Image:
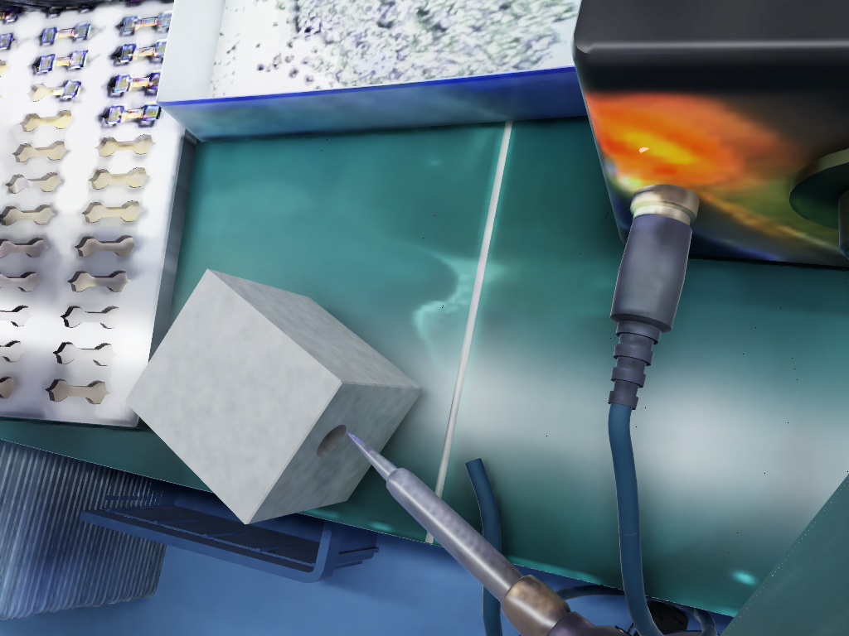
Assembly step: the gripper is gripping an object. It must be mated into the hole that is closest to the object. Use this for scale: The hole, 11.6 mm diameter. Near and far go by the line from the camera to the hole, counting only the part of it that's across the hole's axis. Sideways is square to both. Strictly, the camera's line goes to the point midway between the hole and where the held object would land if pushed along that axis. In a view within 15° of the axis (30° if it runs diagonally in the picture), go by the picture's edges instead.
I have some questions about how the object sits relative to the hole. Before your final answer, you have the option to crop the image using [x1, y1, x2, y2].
[280, 380, 420, 520]
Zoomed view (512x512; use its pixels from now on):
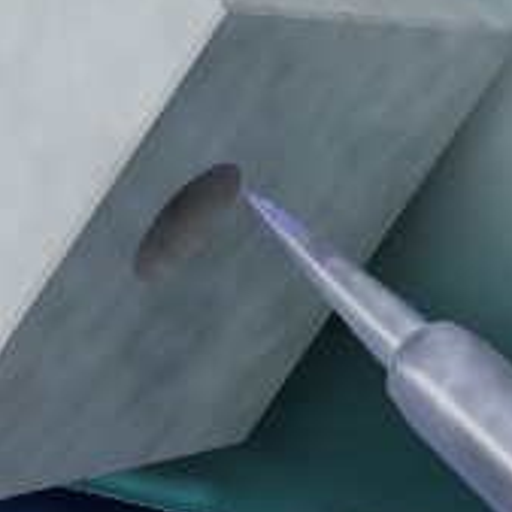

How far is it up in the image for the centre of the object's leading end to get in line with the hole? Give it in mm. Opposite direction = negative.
-4.7

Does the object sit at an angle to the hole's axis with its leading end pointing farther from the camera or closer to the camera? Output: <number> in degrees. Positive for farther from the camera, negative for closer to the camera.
12
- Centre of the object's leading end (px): [244, 190]
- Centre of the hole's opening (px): [188, 221]
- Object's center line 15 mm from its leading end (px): [364, 303]
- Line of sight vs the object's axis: 56°
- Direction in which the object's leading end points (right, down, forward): [-0.67, -0.48, 0.57]
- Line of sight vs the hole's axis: 68°
